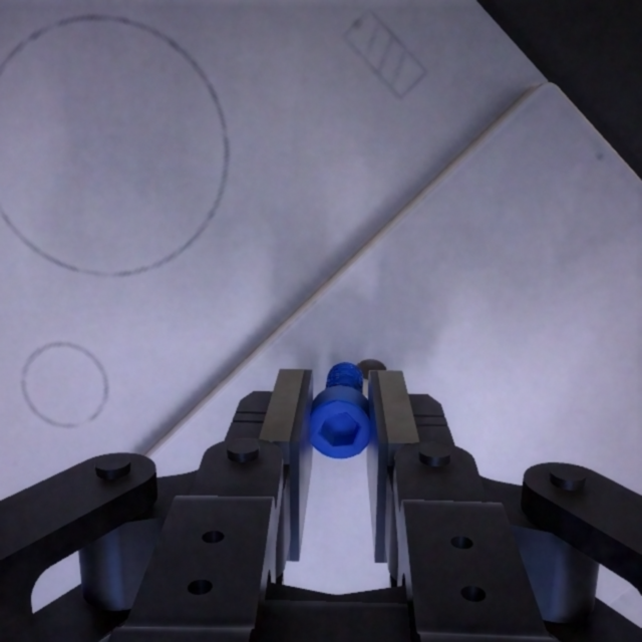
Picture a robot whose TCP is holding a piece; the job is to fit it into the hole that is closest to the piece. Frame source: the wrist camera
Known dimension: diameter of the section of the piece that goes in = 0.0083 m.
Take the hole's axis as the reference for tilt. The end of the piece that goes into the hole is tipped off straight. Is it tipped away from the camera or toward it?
toward

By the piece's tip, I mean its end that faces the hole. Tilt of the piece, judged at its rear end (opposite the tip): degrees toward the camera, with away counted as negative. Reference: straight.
-6°

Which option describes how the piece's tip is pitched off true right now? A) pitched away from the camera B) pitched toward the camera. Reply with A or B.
B

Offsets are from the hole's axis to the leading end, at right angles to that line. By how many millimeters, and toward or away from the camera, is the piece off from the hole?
0.8 mm toward the camera.

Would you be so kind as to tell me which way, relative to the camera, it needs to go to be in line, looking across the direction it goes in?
Away from the camera

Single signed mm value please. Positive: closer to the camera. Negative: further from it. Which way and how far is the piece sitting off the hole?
0.8

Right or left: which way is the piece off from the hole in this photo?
It's off to the left.

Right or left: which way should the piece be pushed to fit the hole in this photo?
It should be pushed to the right.
